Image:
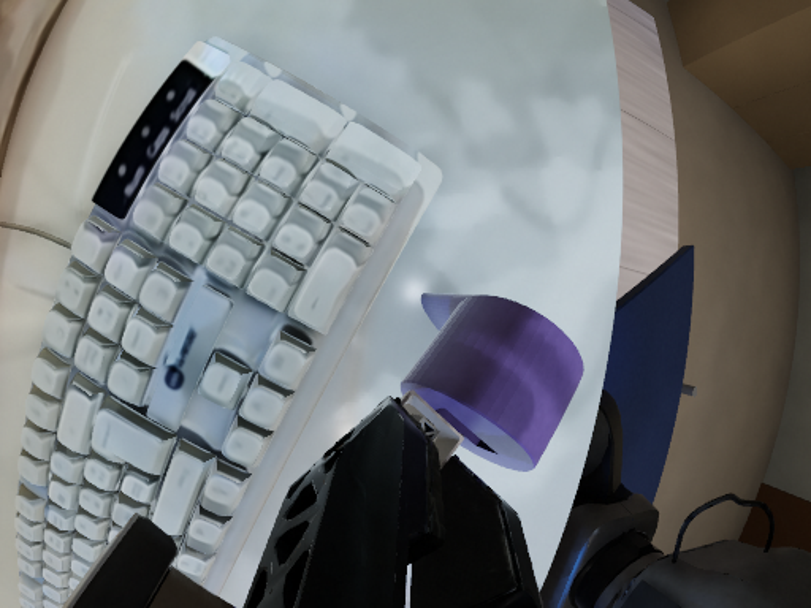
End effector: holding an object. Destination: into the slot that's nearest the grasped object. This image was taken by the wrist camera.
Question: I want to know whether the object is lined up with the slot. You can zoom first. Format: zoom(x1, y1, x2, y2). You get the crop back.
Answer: zoom(310, 300, 500, 490)
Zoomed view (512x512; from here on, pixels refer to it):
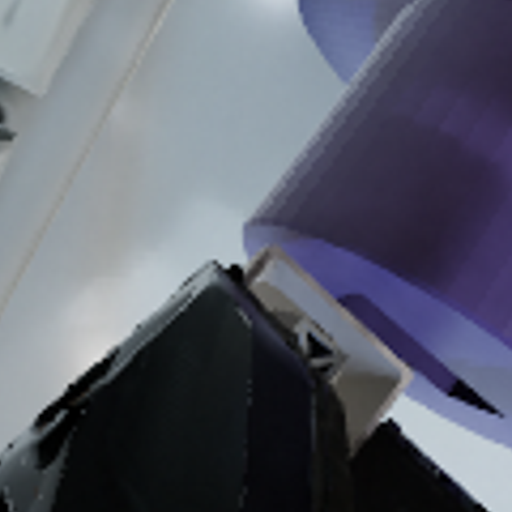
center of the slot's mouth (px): (414, 354)
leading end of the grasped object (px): (328, 307)
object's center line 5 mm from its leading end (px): (301, 342)
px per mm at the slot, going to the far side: 2.1
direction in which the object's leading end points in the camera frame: [0.61, -0.69, 0.40]
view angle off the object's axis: 77°
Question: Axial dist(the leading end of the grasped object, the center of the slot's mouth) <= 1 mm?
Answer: yes
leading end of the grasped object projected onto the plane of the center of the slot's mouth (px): (331, 302)
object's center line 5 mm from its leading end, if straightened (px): (302, 343)
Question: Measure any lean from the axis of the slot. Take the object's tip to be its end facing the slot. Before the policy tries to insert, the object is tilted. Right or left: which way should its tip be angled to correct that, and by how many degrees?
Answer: Left, 2 degrees
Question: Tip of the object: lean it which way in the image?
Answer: Left
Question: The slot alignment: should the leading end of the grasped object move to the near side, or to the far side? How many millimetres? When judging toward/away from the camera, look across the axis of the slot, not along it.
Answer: near side, 1.1 mm
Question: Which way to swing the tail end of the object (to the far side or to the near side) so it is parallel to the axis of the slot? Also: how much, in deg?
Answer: far side, 1°
